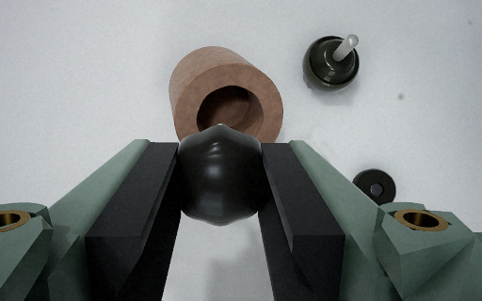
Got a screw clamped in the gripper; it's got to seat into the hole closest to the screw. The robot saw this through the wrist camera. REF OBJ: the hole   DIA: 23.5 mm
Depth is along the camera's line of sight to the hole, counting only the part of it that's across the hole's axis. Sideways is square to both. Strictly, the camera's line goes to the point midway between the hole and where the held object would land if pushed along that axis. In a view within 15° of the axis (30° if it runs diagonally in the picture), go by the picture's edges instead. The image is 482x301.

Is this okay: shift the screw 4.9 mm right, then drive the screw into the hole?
Not yet. Swing the screw's tail end 12° right, pivoting on its leading end. Then make that move, and slide it straight in.
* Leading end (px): (220, 131)
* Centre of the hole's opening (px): (230, 119)
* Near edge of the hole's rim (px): (214, 89)
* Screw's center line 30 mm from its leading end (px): (220, 181)
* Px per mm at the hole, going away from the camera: 2.7
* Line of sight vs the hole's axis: 21°
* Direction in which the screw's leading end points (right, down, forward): [-0.04, -0.48, 0.88]
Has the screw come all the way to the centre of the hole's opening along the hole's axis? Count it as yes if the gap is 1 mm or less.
No
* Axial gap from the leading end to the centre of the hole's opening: 6.6 mm
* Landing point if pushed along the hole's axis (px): (217, 124)
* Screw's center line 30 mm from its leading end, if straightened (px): (240, 170)
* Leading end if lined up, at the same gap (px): (234, 125)
